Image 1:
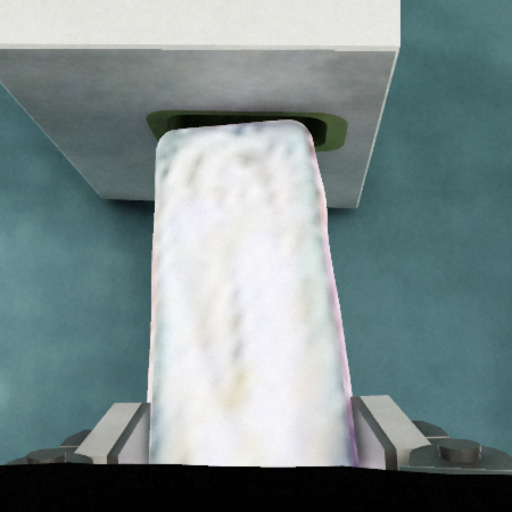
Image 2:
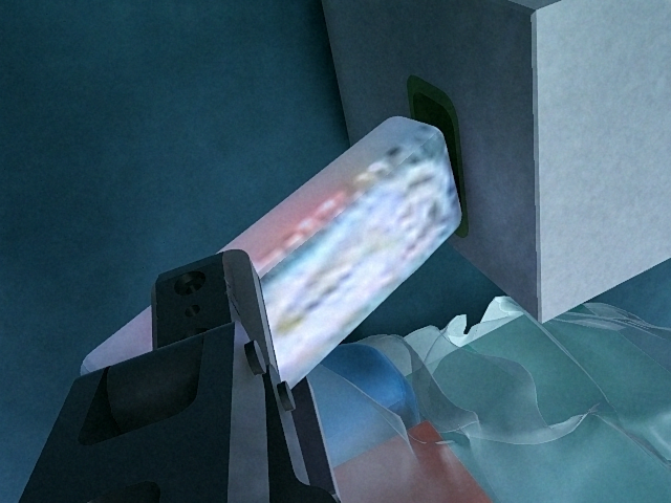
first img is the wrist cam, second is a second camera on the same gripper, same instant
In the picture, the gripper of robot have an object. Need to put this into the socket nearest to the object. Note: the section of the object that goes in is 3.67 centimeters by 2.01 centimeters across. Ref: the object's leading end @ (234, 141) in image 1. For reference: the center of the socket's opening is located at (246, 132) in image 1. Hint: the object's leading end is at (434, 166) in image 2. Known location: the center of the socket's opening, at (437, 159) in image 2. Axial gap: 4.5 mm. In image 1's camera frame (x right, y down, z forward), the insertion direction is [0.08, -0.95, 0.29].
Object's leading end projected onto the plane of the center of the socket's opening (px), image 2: (448, 160)
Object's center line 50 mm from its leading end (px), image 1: (247, 345)
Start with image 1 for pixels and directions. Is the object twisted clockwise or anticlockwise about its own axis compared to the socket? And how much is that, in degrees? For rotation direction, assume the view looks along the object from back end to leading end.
Clockwise, 1°
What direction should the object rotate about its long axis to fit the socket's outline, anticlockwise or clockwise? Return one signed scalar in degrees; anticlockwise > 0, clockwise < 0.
1
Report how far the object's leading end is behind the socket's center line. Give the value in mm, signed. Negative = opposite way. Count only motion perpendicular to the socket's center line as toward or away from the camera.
-5.4
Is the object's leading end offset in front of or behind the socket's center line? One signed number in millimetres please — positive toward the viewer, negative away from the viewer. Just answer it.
5.4
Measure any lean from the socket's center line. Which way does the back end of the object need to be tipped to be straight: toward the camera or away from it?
The back end needs to be tipped away from the camera.
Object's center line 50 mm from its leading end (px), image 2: (303, 281)
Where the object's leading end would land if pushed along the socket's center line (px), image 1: (236, 123)
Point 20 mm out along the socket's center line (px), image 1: (242, 212)
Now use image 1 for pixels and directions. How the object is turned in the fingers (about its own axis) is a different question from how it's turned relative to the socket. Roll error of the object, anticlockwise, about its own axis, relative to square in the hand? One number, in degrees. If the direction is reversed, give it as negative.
1
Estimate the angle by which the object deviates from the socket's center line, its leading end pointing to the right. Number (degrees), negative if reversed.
-6
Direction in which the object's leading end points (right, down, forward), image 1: [-0.01, -0.82, 0.57]
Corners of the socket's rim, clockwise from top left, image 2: (410, 86), (452, 111), (464, 229), (425, 198)
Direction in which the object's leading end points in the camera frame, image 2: [0.70, -0.61, 0.37]
